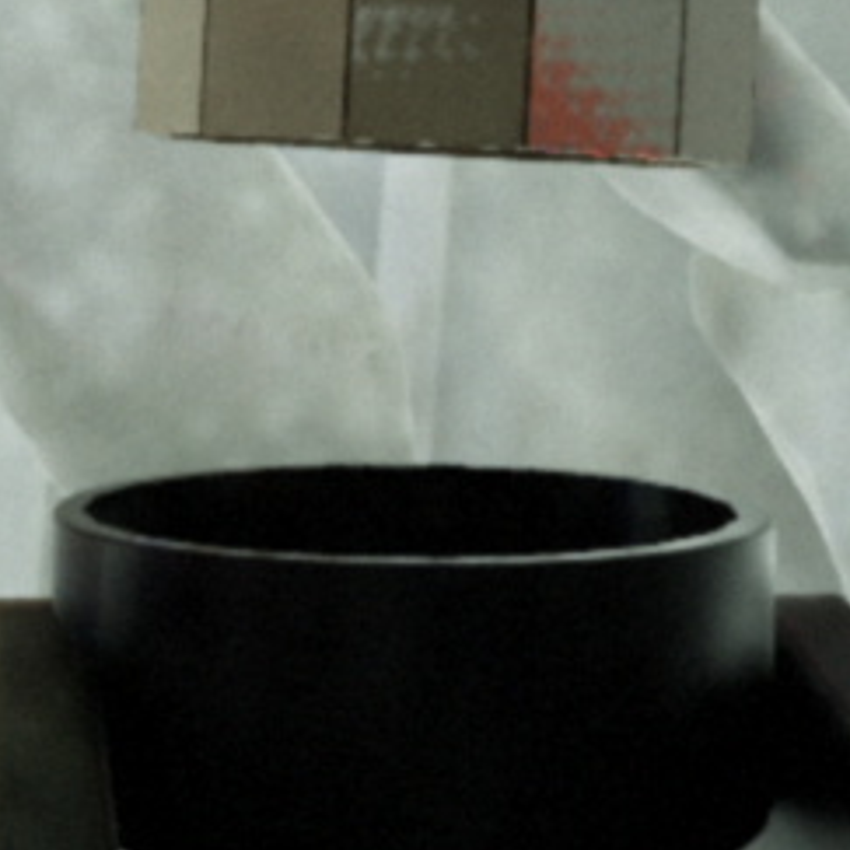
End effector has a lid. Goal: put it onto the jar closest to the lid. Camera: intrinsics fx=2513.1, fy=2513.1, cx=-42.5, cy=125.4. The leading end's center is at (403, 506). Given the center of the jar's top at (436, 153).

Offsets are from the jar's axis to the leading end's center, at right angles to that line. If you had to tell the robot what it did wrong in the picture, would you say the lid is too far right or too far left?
I'd say it's too far left.
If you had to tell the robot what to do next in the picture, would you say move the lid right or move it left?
I'd say move it right.
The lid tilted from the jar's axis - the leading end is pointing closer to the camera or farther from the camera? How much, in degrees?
1° closer
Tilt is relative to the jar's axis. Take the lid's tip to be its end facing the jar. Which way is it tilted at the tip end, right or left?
left
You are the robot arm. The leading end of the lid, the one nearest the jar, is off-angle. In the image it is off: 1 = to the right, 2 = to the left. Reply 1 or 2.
2
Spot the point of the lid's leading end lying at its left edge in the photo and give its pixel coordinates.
(54, 502)
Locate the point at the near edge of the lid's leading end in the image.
(399, 564)
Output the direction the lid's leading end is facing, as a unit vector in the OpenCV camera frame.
[-0.02, -1.00, 0.01]
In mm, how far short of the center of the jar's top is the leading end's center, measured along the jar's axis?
22.5 mm
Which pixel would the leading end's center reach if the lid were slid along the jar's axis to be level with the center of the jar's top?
(425, 152)
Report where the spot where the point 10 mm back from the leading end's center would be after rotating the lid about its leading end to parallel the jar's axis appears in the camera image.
(393, 663)
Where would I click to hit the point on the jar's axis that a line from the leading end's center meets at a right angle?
(414, 501)
